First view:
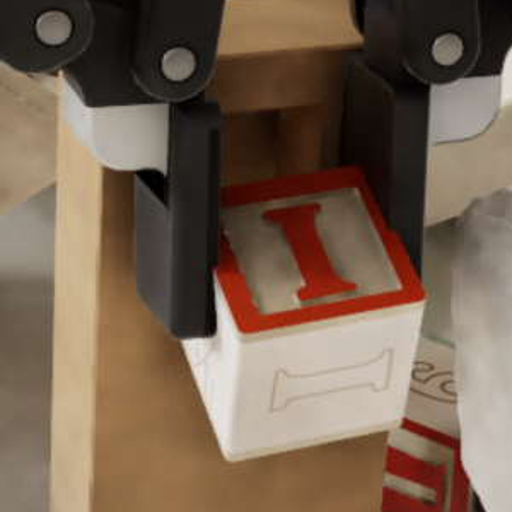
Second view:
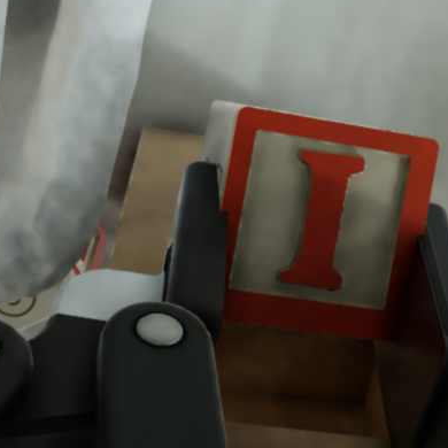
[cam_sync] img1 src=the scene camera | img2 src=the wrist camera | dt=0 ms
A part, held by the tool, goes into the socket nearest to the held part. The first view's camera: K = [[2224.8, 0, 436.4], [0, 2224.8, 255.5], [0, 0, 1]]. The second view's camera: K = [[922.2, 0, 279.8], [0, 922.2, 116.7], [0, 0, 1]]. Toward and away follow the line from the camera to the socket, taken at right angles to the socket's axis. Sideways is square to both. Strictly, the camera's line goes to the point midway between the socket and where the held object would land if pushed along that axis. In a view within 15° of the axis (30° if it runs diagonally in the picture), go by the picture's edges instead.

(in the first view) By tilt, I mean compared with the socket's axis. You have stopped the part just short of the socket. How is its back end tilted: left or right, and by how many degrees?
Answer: Left, 12°

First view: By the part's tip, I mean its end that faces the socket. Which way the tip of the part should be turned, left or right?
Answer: It should be turned to the left.

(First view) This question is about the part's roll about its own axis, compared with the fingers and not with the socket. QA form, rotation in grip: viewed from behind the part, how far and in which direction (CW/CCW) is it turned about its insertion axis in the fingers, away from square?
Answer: 5° CCW

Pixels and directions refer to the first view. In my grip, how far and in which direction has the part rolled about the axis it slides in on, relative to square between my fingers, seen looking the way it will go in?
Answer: 5° counterclockwise

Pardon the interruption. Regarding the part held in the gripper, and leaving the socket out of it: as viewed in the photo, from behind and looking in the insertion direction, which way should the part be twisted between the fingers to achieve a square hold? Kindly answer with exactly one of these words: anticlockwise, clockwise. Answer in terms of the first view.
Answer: clockwise

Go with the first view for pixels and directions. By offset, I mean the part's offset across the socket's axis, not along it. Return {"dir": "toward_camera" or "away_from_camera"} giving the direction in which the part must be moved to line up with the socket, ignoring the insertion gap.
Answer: {"dir": "toward_camera"}

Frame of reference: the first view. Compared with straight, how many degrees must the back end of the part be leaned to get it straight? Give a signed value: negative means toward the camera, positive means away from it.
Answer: -14°

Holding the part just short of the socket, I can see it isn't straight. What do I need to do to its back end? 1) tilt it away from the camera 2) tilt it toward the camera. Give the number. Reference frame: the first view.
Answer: 2

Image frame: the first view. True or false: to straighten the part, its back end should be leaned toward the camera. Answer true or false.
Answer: true

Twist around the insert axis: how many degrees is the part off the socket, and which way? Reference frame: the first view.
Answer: 6°, counterclockwise
